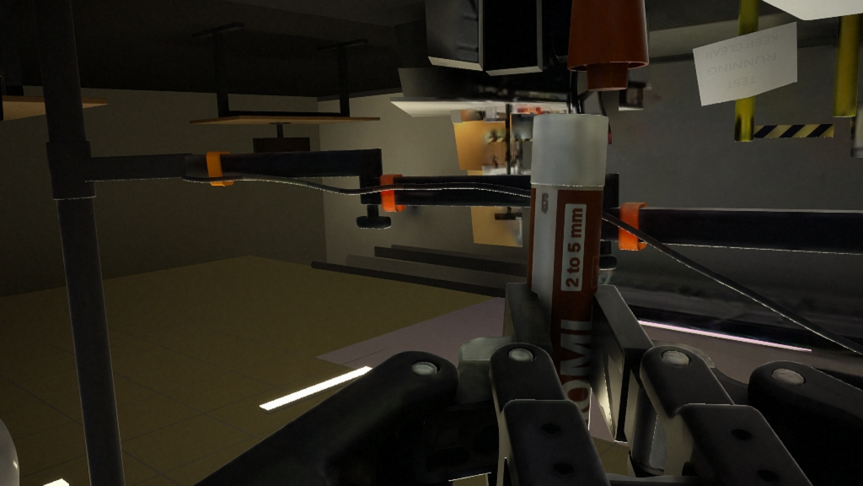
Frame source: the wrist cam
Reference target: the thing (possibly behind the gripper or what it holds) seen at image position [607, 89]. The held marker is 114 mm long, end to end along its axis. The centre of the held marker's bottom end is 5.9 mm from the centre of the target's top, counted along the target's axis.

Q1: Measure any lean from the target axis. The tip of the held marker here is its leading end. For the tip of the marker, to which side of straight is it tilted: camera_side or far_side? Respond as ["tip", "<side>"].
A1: ["tip", "far_side"]
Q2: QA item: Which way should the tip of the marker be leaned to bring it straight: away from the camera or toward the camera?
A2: The tip should be leaned 2° toward the camera.
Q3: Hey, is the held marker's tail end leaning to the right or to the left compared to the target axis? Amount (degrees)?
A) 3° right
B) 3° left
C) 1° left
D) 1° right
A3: B
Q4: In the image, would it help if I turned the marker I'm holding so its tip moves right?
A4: No
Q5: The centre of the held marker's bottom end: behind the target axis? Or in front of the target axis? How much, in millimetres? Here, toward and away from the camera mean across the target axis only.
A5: Unclear from this view: somewhere between 2.0 mm in front and 11.0 mm behind. I'd look again from closer, or from another side.
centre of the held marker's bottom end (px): (570, 116)
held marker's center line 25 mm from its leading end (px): (565, 219)
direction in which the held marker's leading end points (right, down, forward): [0.03, -0.99, -0.12]
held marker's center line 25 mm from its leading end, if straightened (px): (571, 219)
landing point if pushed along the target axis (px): (570, 91)
